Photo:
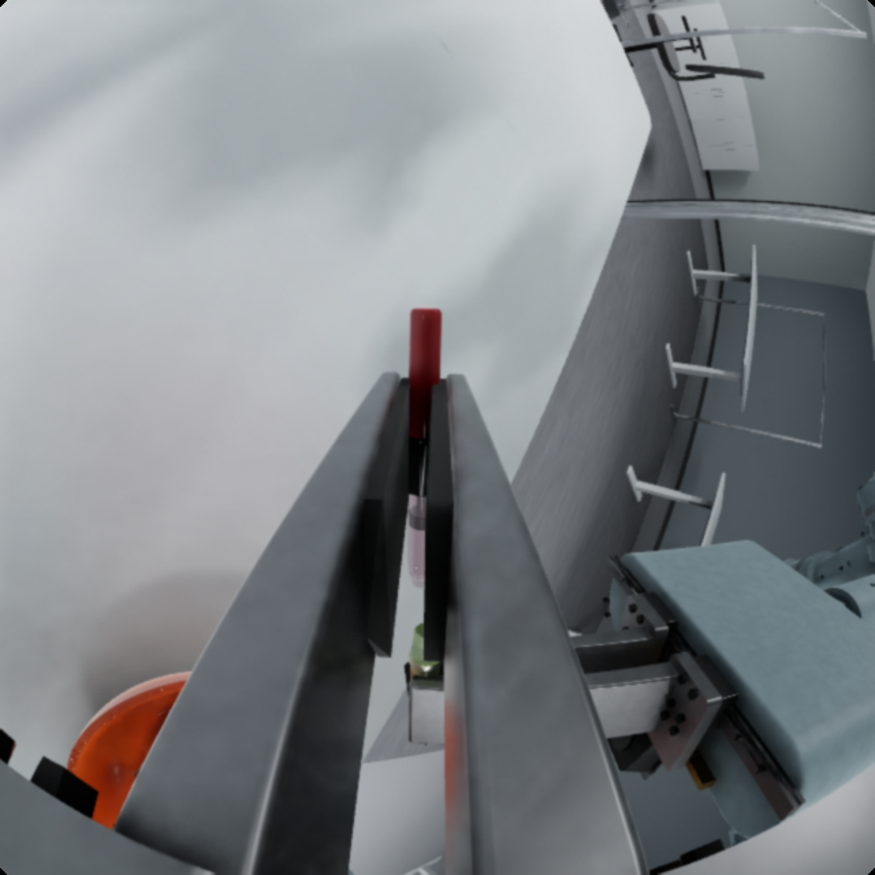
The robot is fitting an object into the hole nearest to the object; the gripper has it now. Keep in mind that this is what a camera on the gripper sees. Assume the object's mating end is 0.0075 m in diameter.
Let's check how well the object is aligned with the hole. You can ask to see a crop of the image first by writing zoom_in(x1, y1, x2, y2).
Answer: zoom_in(250, 460, 500, 710)
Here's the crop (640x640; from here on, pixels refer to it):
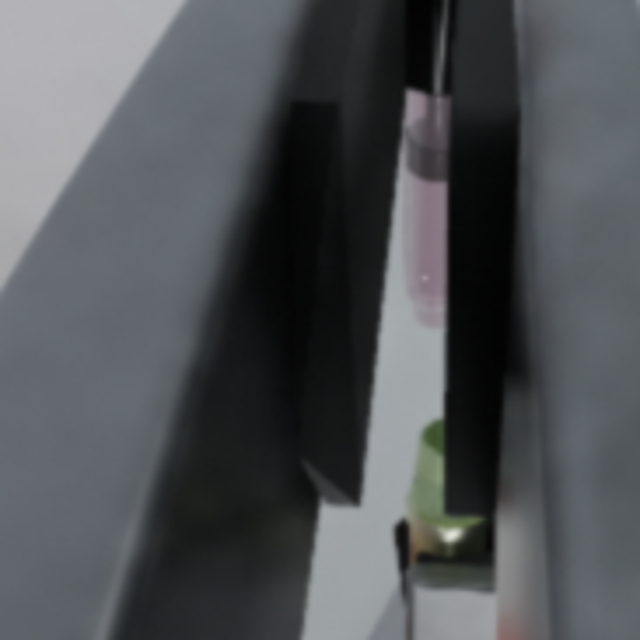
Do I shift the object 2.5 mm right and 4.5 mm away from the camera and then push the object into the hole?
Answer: No. Swing the object's back end 11.5° away from the camera, pivoting on its leading end. Then make that move, and guide it straight in.
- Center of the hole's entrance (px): [453, 436]
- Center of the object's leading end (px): [437, 311]
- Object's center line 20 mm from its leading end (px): [439, 159]
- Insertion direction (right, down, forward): [-0.05, 0.98, 0.21]
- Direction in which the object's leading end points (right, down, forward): [-0.03, 0.92, 0.40]
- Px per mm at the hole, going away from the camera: 5.0
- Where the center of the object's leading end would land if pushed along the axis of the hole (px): [431, 458]
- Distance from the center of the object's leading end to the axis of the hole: 5.1 mm
